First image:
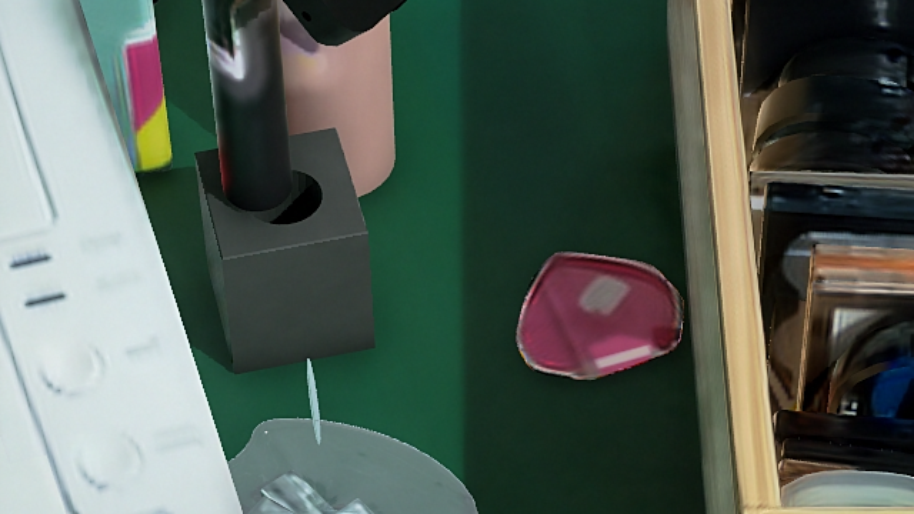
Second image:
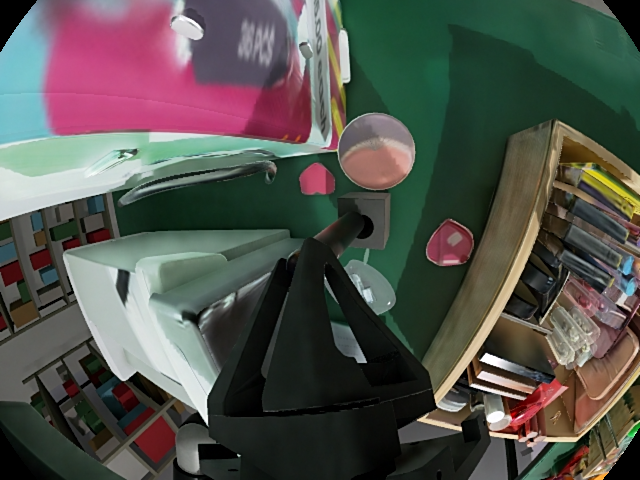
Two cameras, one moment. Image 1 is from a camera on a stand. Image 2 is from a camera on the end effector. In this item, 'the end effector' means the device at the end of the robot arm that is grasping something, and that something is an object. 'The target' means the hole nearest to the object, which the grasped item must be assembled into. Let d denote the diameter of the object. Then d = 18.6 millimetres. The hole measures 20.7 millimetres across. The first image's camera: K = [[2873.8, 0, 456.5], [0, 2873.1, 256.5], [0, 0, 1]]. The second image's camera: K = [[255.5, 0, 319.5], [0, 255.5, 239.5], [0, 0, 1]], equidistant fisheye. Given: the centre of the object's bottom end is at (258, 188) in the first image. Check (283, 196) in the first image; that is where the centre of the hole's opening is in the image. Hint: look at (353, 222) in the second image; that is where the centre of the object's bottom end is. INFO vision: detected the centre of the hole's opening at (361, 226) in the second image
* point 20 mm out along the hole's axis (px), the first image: (278, 142)
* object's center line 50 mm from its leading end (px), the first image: (244, 48)
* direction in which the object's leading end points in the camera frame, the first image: [0.02, 0.69, 0.72]
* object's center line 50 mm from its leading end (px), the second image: (335, 239)
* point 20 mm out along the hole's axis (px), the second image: (355, 233)
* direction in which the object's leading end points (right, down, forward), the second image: [0.35, -0.28, 0.89]
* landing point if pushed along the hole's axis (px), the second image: (353, 221)
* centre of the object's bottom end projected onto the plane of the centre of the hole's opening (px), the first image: (258, 191)
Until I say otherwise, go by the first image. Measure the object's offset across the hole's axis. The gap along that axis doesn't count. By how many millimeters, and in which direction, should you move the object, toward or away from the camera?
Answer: 3.0 mm toward the camera
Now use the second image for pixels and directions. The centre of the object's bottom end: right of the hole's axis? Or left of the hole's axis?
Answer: left
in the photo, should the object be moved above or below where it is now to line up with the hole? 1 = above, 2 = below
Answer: 2
